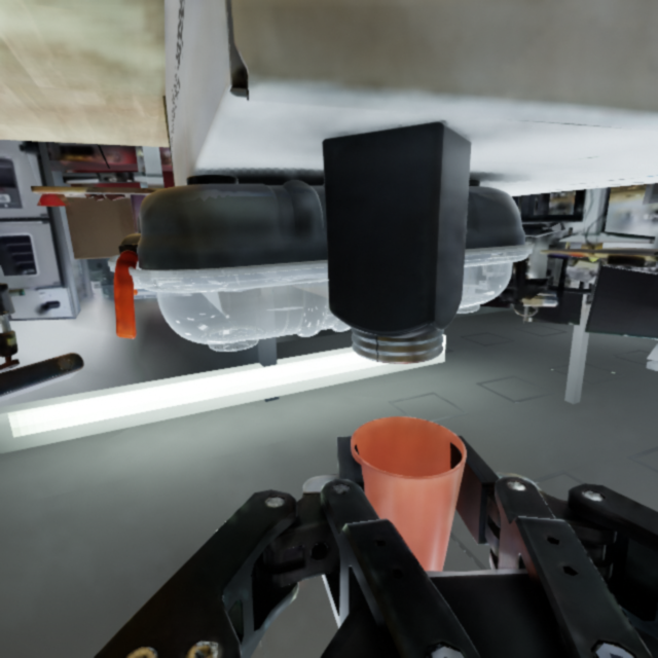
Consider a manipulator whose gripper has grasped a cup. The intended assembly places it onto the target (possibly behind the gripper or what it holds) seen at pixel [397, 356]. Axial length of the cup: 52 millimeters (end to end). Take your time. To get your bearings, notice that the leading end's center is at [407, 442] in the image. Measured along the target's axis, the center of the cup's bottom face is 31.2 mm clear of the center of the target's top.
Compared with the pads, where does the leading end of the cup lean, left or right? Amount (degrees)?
left, 1°
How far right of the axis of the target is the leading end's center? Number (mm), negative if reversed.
4.0
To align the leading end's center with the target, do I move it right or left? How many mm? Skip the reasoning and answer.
left, 4.0 mm
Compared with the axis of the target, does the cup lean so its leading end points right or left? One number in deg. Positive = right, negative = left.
1
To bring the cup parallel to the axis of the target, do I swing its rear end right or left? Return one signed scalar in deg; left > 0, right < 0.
-1
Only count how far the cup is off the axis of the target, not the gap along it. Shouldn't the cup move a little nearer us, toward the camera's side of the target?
No
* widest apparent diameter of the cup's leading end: 117 px
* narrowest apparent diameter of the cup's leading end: 60 px
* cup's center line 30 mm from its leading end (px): [404, 513]
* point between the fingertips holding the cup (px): [397, 457]
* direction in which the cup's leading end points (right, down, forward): [-0.01, -0.97, -0.25]
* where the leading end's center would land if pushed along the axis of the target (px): [409, 358]
